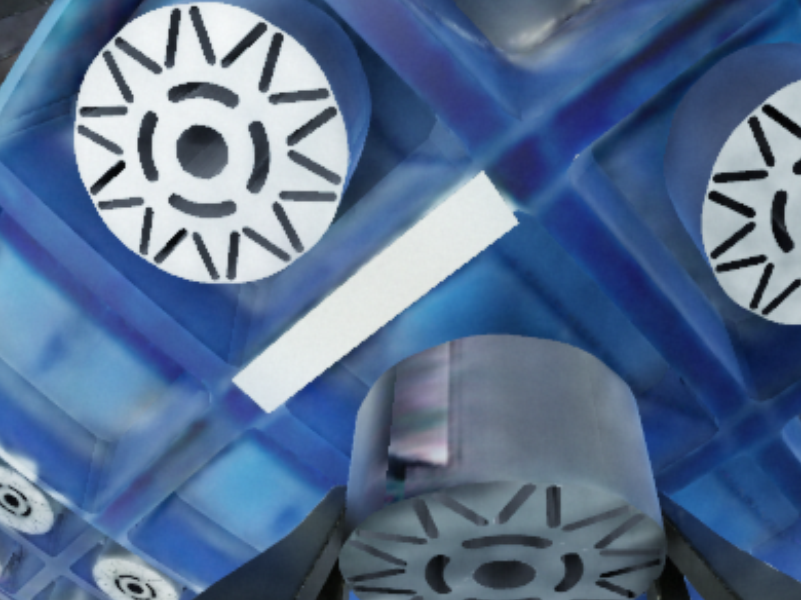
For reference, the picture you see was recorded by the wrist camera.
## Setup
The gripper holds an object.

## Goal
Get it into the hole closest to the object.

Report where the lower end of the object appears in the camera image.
(498, 439)

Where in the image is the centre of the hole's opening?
(510, 421)

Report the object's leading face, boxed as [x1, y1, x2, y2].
[356, 334, 637, 515]

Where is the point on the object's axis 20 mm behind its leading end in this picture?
(501, 501)

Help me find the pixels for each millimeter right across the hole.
3.2

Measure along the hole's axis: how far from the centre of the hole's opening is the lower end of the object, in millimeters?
29.5 mm

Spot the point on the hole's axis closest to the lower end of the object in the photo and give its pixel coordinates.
(514, 489)

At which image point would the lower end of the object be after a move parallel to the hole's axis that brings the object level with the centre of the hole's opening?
(494, 372)

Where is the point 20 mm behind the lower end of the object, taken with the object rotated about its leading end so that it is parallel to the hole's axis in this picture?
(500, 494)

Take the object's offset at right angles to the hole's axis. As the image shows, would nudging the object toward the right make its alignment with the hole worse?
No

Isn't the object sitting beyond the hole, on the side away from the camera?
No

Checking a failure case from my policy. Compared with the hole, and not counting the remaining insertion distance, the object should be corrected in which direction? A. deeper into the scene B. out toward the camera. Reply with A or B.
A

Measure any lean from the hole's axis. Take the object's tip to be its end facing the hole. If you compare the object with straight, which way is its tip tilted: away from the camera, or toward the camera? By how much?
Toward the camera, 8.4 degrees

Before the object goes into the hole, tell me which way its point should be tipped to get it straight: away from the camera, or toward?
Away
